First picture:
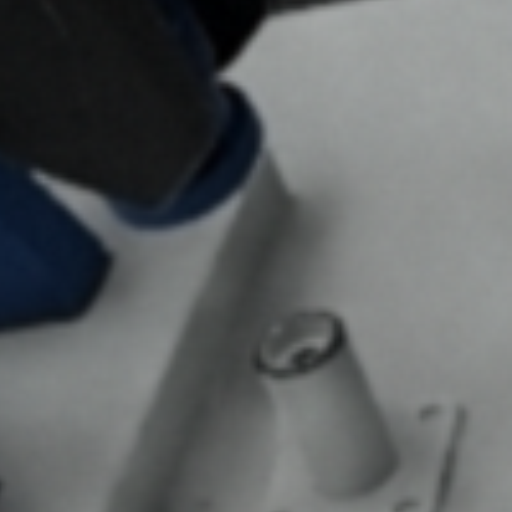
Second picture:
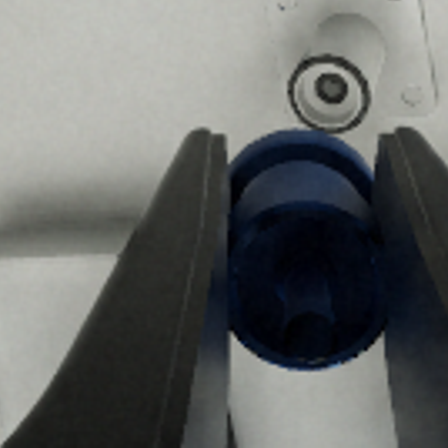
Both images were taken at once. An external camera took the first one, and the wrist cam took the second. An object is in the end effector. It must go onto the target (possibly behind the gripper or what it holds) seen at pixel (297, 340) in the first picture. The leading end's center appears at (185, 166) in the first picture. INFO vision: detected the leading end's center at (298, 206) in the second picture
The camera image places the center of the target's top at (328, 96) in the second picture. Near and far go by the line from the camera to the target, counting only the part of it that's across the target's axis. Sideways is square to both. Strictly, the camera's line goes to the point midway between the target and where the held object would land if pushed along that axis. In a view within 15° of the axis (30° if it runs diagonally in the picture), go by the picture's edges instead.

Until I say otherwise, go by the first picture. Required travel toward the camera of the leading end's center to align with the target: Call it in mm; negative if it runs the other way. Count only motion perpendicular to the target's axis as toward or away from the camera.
+1.5
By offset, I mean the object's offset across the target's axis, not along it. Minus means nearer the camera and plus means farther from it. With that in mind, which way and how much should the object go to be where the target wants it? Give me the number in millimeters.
-1.5 mm
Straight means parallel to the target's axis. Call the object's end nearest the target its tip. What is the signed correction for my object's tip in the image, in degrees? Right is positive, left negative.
-6°
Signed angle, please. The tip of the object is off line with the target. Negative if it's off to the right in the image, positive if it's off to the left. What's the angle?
-6°
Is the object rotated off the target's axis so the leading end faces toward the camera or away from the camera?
Away
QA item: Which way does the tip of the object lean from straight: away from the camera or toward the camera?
The tip leans 11° away from the camera.
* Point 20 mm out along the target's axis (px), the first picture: (211, 151)
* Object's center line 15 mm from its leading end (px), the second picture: (306, 290)
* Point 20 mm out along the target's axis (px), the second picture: (292, 180)
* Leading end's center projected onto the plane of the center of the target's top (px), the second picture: (331, 123)
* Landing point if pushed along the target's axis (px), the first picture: (268, 343)
